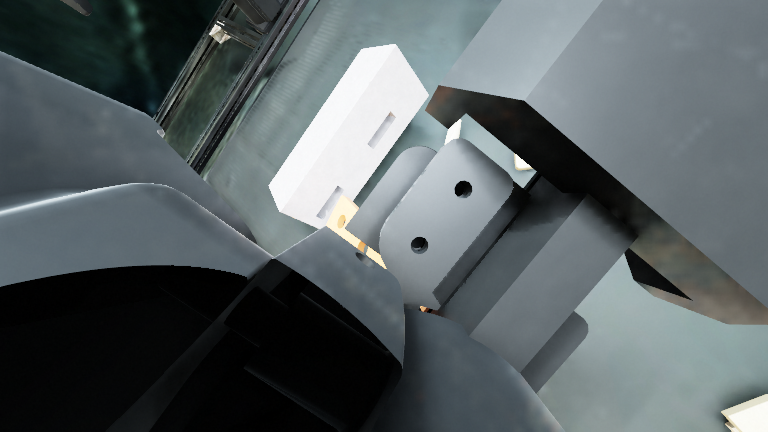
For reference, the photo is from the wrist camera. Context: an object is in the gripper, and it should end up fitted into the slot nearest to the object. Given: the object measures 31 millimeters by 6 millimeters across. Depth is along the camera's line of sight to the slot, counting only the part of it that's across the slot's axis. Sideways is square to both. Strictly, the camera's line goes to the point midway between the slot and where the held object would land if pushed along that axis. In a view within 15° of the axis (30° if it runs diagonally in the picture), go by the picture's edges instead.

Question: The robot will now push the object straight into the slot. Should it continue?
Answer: Not yet. Twist the object 8° clockwise, as seen from its tail end. Then guide it straight in.
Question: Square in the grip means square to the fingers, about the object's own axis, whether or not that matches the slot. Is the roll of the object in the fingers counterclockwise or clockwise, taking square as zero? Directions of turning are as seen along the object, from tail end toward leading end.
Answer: counterclockwise
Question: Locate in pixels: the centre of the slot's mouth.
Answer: (330, 203)
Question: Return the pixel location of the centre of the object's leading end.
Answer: (336, 211)
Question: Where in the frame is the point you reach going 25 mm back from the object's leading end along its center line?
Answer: (348, 226)
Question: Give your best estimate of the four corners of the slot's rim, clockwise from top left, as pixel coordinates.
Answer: (337, 185), (344, 189), (323, 219), (315, 216)
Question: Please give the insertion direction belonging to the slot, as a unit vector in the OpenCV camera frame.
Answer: [-0.51, -0.46, 0.73]
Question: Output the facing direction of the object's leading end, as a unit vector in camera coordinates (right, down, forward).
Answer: [-0.50, -0.46, 0.73]
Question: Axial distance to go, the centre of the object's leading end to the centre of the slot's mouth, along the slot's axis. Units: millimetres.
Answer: 15.0 mm
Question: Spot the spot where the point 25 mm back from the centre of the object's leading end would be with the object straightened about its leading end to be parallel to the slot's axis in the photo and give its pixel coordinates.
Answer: (348, 225)
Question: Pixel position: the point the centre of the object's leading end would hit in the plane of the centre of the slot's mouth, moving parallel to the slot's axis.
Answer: (330, 203)
